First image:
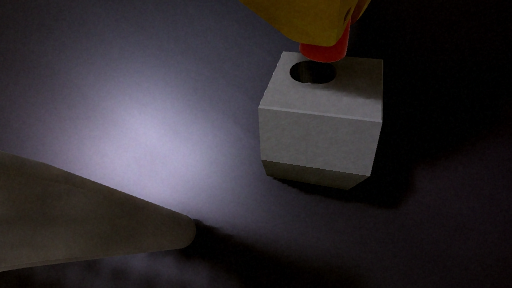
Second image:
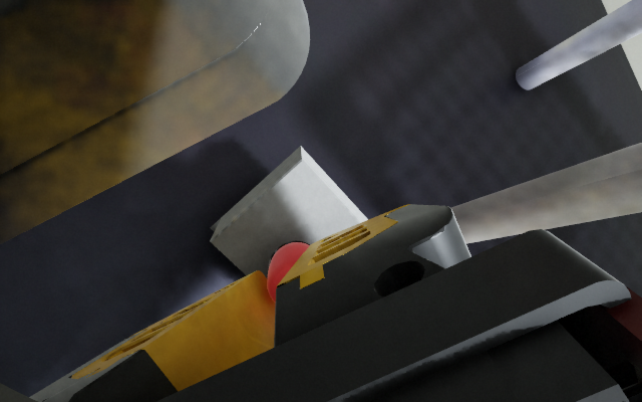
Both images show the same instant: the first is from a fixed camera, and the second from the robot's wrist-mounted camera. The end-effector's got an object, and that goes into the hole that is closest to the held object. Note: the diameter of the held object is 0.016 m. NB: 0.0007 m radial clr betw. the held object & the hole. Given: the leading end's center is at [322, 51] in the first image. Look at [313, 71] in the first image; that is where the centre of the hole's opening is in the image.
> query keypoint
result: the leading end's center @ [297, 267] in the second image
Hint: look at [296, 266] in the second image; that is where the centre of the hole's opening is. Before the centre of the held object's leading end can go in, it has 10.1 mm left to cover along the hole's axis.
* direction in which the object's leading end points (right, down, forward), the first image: [-0.03, 0.74, 0.67]
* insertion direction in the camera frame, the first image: [0.05, 0.75, 0.66]
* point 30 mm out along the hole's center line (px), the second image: [296, 316]
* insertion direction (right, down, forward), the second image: [-0.06, -0.29, 0.96]
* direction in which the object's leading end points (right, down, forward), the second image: [-0.01, -0.23, 0.97]
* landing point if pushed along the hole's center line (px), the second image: [297, 253]
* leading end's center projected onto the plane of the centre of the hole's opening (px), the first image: [320, 77]
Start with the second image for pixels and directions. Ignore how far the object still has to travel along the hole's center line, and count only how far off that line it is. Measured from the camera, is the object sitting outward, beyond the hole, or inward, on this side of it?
Inward
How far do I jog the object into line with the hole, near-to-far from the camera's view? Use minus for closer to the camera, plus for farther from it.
+4 mm
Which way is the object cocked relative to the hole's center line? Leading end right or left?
right
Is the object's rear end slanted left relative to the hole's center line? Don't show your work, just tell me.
yes
